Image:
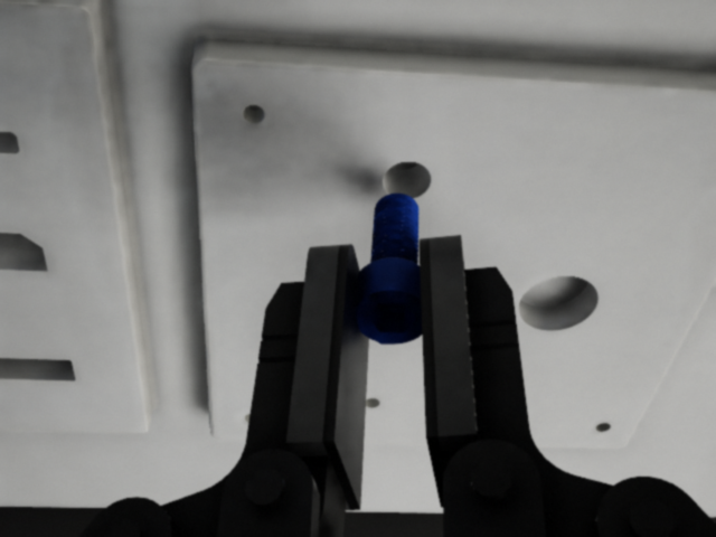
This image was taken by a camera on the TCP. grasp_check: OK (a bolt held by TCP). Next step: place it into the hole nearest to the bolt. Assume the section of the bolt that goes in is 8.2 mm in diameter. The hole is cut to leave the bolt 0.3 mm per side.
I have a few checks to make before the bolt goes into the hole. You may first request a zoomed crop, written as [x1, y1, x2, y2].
[280, 110, 520, 350]
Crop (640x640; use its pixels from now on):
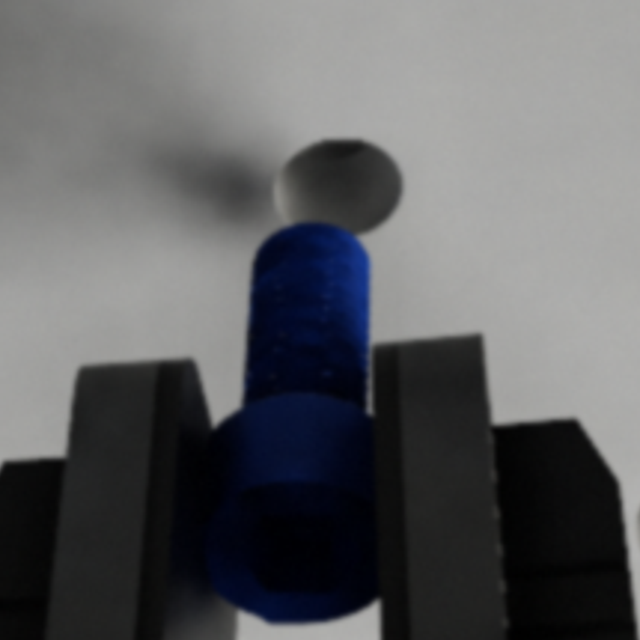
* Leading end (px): (311, 266)
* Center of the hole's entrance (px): (338, 190)
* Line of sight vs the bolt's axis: 39 degrees
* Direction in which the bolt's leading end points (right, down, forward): [0.06, -0.67, 0.74]
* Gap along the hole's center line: 6.0 mm
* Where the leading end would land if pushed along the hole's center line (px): (305, 212)
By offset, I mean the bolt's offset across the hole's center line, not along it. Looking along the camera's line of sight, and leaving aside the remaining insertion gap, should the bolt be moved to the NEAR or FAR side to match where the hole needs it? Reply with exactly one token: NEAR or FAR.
NEAR
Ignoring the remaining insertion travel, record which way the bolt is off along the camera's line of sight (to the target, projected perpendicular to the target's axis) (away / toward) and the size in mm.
Away, 1.6 mm
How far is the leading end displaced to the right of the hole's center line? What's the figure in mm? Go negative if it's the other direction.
-2.5
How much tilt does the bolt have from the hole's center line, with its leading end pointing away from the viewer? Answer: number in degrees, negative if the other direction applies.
2
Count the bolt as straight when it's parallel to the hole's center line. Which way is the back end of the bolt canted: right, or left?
It's canted left.
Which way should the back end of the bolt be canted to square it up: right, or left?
It should be canted right.
